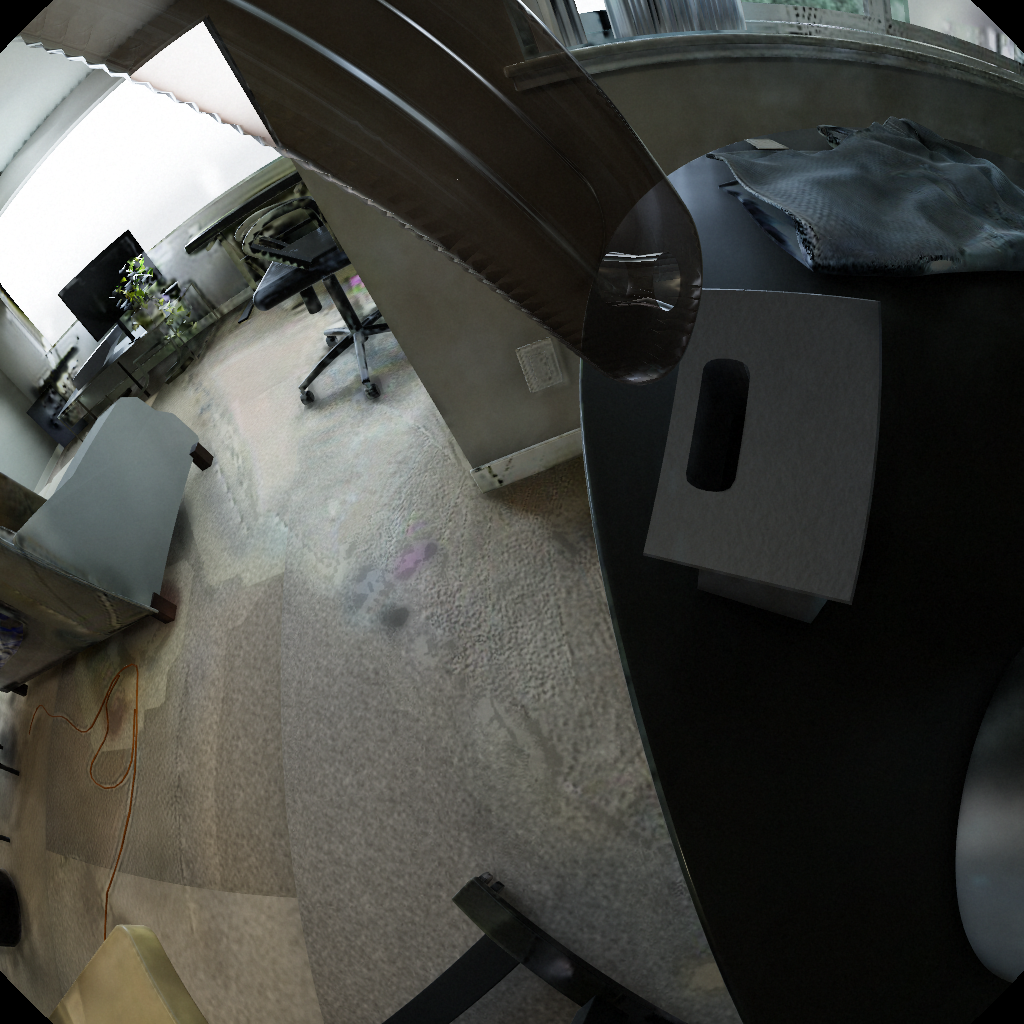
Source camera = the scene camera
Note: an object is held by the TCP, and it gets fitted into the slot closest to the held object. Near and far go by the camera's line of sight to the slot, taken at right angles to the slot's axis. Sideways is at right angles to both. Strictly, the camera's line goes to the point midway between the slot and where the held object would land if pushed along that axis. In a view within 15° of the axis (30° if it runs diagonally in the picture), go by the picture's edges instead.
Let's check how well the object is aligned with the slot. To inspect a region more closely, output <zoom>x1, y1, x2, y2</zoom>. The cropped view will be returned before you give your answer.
<zoom>350, 70, 910, 630</zoom>
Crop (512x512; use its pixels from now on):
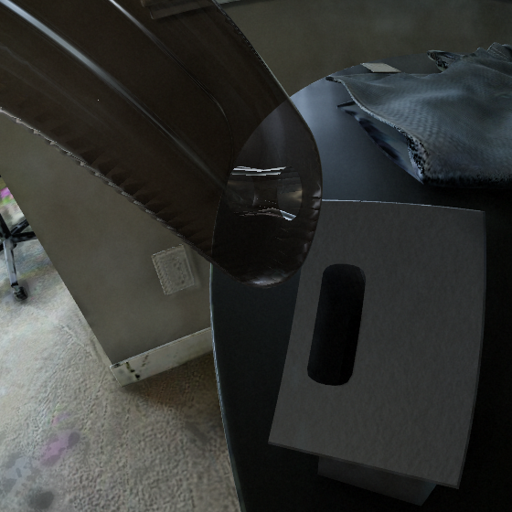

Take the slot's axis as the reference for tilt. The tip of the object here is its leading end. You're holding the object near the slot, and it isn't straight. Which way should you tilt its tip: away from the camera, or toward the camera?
away

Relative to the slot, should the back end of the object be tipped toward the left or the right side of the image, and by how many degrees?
Toward the right side, 4 degrees

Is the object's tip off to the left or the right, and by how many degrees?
The right, 4°

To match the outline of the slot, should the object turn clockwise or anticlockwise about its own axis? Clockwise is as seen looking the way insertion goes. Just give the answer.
Anticlockwise

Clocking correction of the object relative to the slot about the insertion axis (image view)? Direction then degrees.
CCW 7 deg

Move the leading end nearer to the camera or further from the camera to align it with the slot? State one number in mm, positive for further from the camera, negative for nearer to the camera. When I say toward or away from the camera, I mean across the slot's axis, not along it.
-2.1

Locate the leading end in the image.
[298, 232]

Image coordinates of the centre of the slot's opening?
[337, 322]

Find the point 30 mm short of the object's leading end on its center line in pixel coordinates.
[160, 78]

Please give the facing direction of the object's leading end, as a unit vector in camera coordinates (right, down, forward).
[0.63, 0.15, 0.76]

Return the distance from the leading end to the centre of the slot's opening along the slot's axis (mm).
31.8 mm

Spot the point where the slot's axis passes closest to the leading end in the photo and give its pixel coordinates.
[293, 251]

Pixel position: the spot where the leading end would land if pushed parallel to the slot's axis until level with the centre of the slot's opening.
[341, 308]

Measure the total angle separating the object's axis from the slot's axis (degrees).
5°
